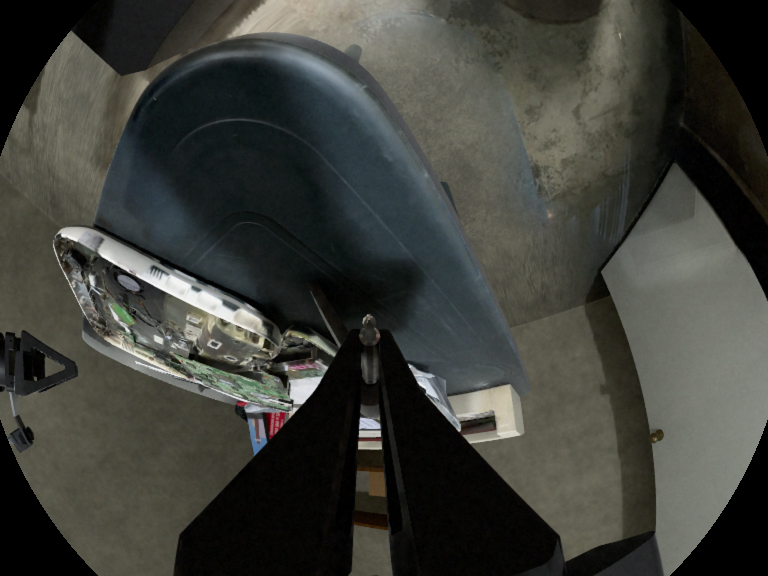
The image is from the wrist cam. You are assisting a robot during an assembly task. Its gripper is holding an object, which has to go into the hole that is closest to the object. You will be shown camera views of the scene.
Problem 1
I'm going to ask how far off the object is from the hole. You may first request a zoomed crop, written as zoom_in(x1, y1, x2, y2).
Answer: zoom_in(320, 310, 420, 410)
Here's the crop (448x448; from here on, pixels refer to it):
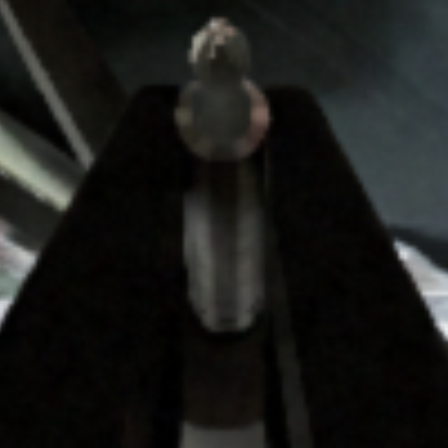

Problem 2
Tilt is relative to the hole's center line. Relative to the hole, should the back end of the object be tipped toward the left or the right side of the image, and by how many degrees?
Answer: Toward the left side, 3 degrees

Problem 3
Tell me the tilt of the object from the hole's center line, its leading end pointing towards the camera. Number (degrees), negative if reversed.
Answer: -5
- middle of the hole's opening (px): [221, 298]
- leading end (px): [226, 300]
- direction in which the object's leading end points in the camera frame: [-0.04, 0.50, 0.87]
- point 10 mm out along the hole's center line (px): [213, 273]
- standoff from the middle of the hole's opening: 0.4 mm
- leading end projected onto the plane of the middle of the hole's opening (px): [227, 301]
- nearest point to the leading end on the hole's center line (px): [220, 297]
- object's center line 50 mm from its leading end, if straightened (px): [175, 124]
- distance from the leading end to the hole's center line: 0.7 mm
